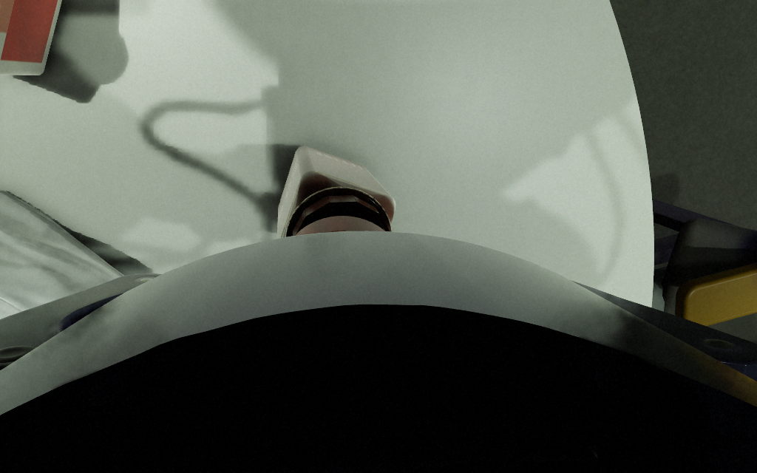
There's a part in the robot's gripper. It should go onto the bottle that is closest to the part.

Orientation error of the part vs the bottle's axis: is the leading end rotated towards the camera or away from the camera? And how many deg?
Towards, 1 deg

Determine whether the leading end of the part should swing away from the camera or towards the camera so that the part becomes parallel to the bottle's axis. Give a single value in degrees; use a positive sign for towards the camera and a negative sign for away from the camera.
-1

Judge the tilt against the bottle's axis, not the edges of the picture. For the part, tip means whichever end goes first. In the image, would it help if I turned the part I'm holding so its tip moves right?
No

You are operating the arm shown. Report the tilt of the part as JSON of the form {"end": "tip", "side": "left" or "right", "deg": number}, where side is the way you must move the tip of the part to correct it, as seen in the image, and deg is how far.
{"end": "tip", "side": "left", "deg": 7}

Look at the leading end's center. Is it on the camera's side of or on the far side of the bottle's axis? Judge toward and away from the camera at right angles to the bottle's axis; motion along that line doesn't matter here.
Far side

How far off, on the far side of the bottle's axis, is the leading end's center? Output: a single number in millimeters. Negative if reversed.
4.4

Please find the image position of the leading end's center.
(342, 273)

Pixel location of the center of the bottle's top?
(343, 250)

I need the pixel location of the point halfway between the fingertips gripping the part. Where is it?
(342, 275)

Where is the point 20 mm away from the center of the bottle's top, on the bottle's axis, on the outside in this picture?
(350, 270)

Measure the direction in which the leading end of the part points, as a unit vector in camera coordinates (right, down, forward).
[-0.07, -0.37, 0.93]

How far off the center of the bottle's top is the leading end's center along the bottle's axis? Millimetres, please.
10.3 mm

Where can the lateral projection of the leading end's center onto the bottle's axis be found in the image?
(347, 260)

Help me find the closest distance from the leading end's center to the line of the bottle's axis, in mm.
5.4 mm
